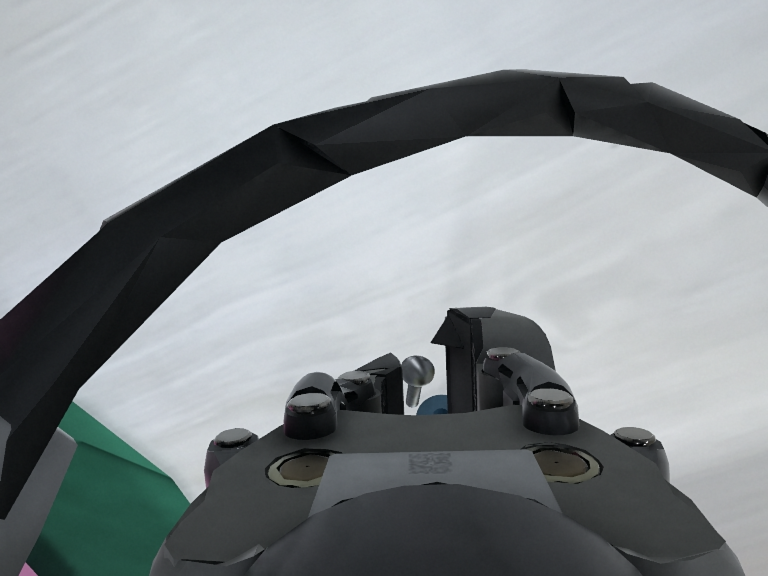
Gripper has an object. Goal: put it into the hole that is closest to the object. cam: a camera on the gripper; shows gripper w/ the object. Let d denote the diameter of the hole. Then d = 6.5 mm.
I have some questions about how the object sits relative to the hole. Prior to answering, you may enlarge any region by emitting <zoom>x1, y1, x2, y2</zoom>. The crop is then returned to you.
<zoom>350, 330, 460, 440</zoom>
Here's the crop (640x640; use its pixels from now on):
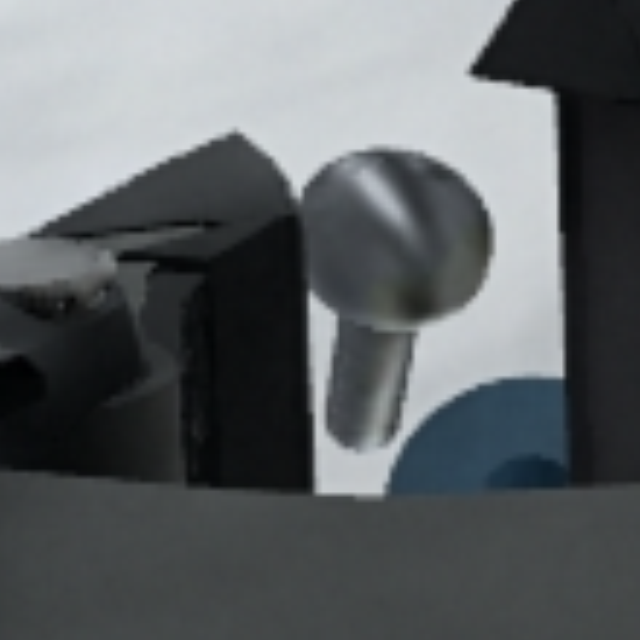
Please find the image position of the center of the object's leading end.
[361, 423]
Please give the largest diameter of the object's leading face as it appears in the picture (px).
77 px
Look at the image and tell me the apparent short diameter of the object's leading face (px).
66 px
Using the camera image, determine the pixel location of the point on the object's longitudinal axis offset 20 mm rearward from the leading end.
[390, 243]
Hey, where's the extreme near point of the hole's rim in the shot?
[539, 541]
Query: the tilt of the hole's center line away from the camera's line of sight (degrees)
31.8 degrees
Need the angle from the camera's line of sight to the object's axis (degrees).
30.9 degrees
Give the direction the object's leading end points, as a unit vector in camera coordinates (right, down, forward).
[-0.05, 0.68, 0.74]
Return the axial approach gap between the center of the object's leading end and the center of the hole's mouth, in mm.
14.8 mm
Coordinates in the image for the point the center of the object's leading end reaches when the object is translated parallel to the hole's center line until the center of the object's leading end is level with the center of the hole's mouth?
[391, 547]
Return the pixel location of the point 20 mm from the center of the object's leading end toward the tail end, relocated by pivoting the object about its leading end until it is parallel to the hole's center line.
[313, 232]
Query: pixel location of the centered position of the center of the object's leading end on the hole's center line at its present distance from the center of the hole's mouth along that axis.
[505, 372]
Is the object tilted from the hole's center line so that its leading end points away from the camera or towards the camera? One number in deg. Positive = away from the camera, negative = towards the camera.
4.4
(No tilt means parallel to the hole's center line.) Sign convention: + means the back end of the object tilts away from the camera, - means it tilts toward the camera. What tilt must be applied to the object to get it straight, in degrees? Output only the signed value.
+4.4
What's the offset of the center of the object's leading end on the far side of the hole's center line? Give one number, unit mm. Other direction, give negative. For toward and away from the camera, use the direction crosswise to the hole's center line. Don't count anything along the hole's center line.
-1.5
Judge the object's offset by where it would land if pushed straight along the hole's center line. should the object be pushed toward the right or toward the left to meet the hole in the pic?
toward the right
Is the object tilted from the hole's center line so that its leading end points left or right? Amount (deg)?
Left, 12.1 degrees
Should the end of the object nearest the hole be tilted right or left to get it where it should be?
right
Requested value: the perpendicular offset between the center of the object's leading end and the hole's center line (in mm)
9.6 mm
